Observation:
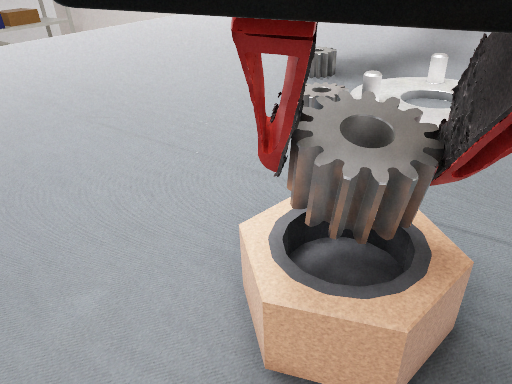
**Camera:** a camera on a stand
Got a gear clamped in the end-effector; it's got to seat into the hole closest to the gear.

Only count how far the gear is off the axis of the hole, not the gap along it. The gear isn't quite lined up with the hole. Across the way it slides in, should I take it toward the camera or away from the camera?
toward

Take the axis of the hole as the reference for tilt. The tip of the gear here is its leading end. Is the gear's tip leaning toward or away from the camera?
It's leaning away from the camera.

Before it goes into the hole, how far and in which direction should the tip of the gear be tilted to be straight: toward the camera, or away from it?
14.7° toward the camera

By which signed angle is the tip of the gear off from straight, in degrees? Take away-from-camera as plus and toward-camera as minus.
+14.7°

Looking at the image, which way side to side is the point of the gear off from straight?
Left

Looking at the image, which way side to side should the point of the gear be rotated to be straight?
Right
